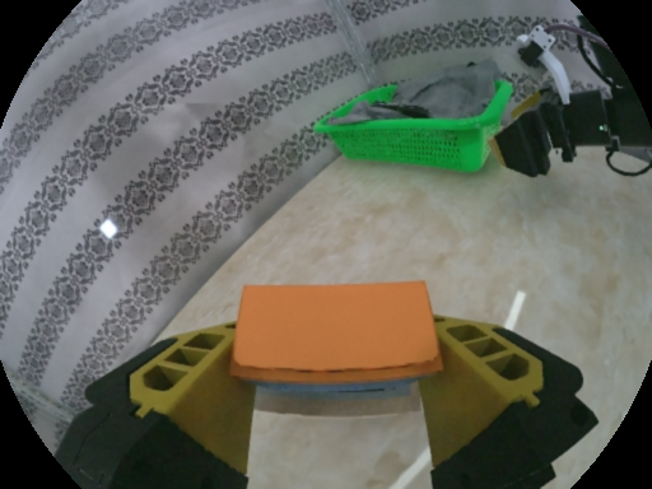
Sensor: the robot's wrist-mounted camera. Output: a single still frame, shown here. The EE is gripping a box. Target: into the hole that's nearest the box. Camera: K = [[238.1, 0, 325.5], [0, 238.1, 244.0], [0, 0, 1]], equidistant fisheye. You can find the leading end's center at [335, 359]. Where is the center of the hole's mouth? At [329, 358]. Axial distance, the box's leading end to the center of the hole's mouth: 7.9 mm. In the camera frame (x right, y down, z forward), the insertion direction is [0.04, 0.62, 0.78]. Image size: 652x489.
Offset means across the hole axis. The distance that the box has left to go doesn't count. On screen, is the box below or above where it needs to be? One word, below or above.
below
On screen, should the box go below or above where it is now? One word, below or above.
above
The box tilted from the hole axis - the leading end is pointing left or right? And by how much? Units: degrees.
Left, 0.1 deg
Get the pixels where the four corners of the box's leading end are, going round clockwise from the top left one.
[273, 329], [396, 326], [403, 386], [268, 389]
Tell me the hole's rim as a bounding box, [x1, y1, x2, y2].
[262, 323, 396, 389]
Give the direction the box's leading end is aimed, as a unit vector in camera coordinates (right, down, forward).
[0.04, 0.63, 0.78]
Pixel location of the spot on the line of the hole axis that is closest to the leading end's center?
[329, 355]
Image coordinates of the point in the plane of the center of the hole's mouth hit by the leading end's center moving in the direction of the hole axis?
[335, 362]
